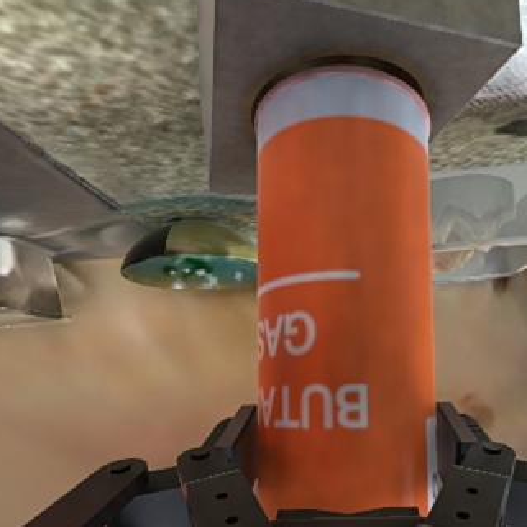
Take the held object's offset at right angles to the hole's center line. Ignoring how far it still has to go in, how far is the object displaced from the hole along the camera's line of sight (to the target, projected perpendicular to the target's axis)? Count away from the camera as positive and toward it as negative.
-2.8 mm
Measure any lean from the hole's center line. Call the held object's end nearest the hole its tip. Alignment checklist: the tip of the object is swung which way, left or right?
right
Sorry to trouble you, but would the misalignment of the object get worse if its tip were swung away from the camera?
Yes
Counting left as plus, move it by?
1.2 mm
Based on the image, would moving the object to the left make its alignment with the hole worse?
No
